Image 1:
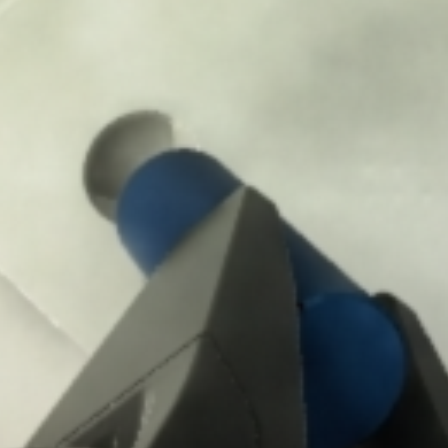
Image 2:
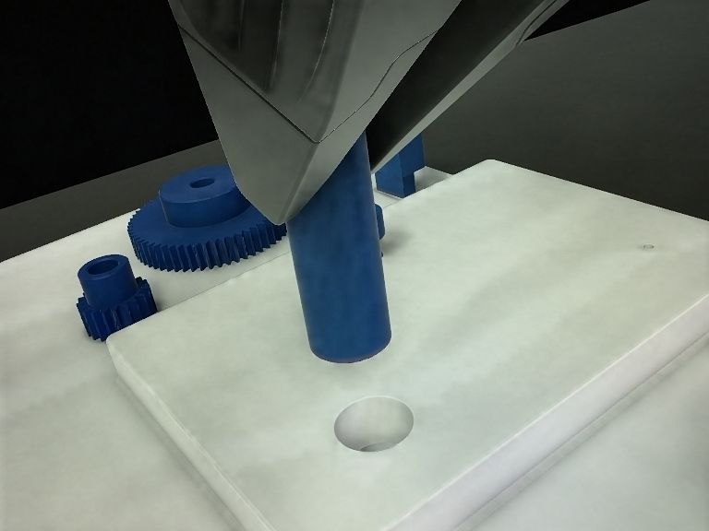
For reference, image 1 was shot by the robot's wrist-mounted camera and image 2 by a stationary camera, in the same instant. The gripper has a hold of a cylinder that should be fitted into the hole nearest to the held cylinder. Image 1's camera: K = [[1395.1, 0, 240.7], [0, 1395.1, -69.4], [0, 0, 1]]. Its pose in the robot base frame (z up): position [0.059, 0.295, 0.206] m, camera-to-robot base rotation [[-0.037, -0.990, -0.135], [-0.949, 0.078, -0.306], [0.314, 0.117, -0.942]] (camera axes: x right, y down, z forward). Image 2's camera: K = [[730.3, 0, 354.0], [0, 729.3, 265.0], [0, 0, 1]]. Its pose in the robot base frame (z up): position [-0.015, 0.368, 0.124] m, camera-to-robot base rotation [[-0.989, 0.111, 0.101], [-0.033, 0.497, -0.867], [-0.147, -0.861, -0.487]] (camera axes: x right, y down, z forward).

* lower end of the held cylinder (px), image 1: (176, 209)
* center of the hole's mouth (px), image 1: (142, 169)
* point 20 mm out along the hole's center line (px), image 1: (181, 213)
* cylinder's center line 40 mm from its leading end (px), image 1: (294, 338)
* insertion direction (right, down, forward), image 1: [-0.31, -0.12, 0.94]
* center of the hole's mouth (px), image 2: (373, 422)
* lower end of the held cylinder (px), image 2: (350, 340)
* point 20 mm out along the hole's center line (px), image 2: (360, 345)
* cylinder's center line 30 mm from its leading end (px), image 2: (327, 199)
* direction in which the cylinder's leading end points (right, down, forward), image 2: [0.13, 0.87, 0.47]
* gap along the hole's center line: 0.023 m
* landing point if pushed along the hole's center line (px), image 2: (366, 427)
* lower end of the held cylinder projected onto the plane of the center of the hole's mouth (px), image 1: (133, 161)

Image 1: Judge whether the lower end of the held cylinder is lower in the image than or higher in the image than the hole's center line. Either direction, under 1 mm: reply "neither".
higher

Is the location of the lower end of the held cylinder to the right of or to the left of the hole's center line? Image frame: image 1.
left

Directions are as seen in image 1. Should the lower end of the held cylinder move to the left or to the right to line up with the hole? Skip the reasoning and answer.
right

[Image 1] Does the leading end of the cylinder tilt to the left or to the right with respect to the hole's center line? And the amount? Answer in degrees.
left, 1.2 degrees

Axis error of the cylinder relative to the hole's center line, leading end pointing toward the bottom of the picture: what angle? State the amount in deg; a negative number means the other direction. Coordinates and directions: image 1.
-0.8
